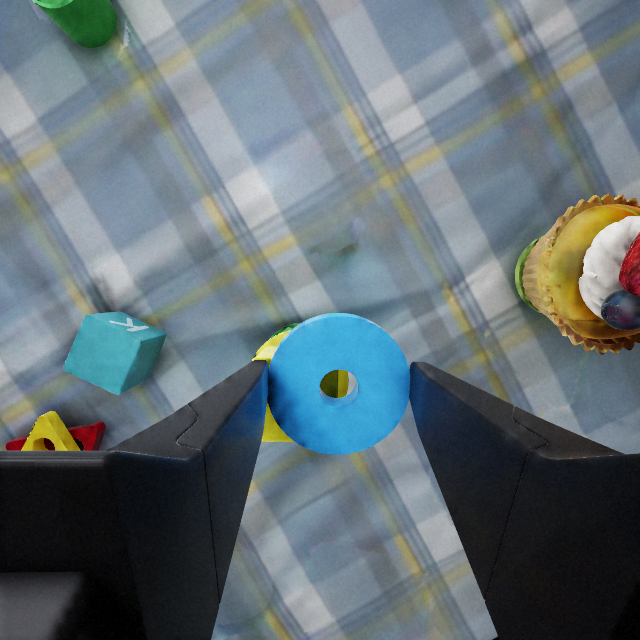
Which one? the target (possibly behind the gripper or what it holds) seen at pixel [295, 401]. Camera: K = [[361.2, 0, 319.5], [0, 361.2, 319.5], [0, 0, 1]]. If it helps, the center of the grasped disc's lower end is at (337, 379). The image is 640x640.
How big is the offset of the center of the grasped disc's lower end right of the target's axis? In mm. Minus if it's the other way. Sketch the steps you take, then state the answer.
Leading end at (337, 379), target at (295, 401)
Gap along the axis ≈ 8.7 mm
Pushed straight on, it lands at (336, 373)
Its miss has a component of 38.2 px right
Scale that way ≈ 2.88 px/mm
Offset = 38.2 / 2.88 = 13.3 mm
Final answer: +13.3
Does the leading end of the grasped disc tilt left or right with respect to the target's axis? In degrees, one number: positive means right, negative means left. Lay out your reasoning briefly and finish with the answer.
Leading end at (337, 379)
10 mm back along its center line: (339, 391)
If it were straight, that would be at (338, 388)
The difference has a component of 1.9 px right
At about 3.4 px/mm, that's 1.9 / 3.4 = 0.6 mm
Its back end leans asin(0.6 / 10) = 3° that way, so its leading end points left
Final answer: -3
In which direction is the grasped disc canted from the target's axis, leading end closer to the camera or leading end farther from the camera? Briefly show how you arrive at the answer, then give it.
If it were straight, the grasped disc would be seen about 14° from end-on
It's seen about 20° from end-on
Its back end leans 20 - 14 = 6° farther from the camera, so its leading end points closer to the camera
Final answer: Closer
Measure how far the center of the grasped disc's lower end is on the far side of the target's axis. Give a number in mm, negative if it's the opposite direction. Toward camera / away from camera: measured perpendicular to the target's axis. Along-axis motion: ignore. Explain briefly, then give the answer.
Leading end at (337, 379), target at (295, 401)
Gap along the axis ≈ 8.7 mm
Pushed straight on, it lands at (336, 373)
Its miss has a component of 31.9 px closer to the camera
Scale that way ≈ 2.83 px/mm
Offset = 31.9 / 2.83 = 11.3 mm
Final answer: -11.3
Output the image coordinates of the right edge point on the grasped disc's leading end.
(404, 385)
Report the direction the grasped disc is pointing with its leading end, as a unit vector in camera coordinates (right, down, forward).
[-0.03, -0.18, 0.98]
